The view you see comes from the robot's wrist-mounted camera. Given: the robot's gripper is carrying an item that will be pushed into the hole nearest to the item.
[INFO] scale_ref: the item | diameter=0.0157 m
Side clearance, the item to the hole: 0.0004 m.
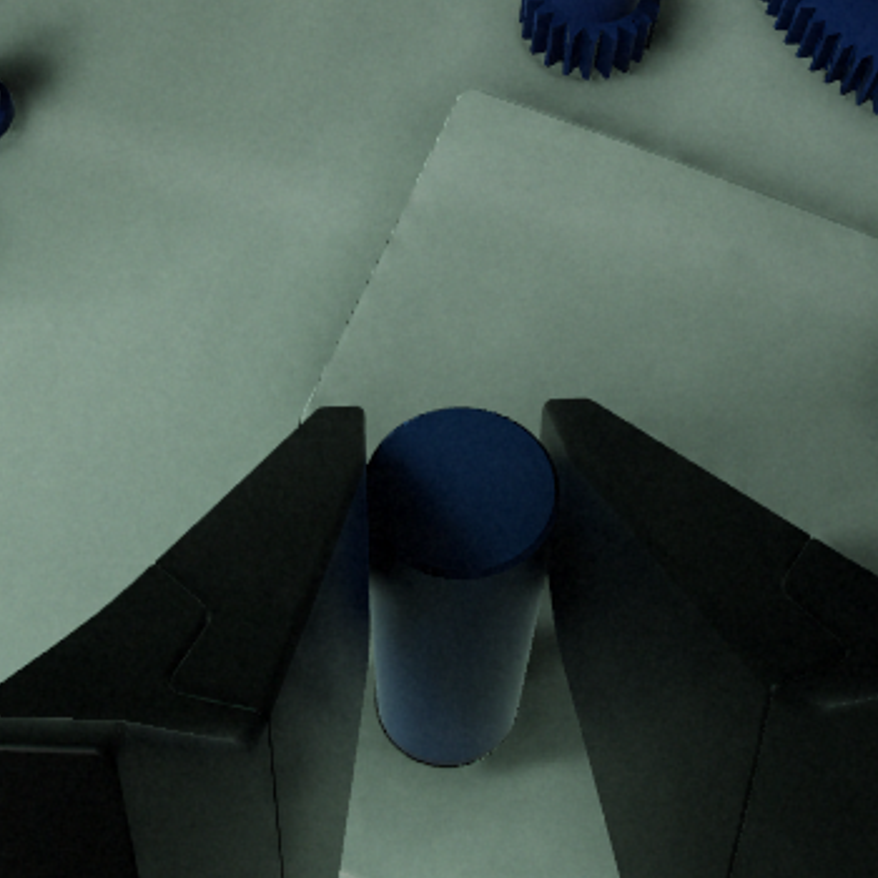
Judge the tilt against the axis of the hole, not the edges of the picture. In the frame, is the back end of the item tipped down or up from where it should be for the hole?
up
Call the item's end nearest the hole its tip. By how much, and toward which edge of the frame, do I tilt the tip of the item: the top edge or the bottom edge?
12° toward the top edge
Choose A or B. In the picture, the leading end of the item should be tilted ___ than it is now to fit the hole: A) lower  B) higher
B
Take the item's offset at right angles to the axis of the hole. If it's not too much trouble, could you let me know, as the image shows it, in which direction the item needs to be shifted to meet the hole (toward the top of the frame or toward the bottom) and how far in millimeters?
Toward the top of the frame, 1.5 mm
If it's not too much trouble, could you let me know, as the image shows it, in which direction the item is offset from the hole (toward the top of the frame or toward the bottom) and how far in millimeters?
Toward the bottom of the frame, 1.5 mm
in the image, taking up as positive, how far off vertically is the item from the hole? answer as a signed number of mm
-1.5 mm
